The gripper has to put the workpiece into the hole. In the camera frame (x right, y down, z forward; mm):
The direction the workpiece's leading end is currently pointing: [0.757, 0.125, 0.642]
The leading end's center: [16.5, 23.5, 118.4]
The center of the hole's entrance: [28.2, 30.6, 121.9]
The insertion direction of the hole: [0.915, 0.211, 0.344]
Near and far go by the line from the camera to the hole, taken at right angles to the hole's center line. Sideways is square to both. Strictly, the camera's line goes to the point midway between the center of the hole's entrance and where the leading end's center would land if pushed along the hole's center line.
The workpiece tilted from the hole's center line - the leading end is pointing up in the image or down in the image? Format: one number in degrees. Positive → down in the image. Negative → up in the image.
-7
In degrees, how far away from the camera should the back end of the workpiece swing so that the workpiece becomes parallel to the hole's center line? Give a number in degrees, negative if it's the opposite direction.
19
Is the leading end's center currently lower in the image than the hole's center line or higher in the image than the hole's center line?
higher
